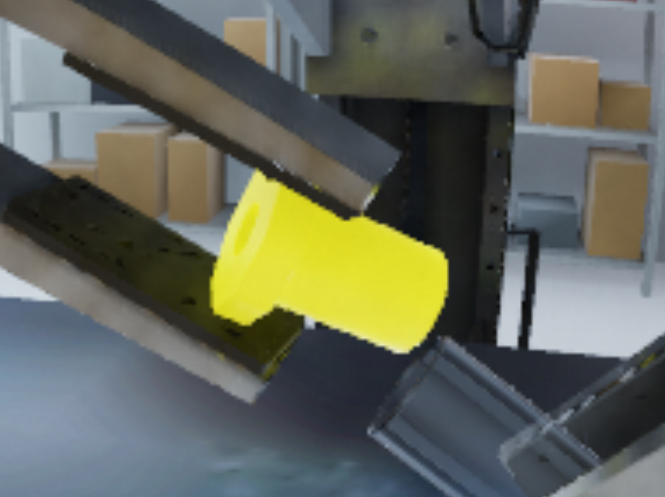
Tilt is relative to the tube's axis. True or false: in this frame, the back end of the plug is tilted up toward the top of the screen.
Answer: False

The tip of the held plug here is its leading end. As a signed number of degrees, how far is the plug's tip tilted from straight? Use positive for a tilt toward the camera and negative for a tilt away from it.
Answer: -18.9°

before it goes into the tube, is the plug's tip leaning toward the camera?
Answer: no

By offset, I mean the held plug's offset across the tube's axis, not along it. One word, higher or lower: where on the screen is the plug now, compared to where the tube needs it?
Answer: higher
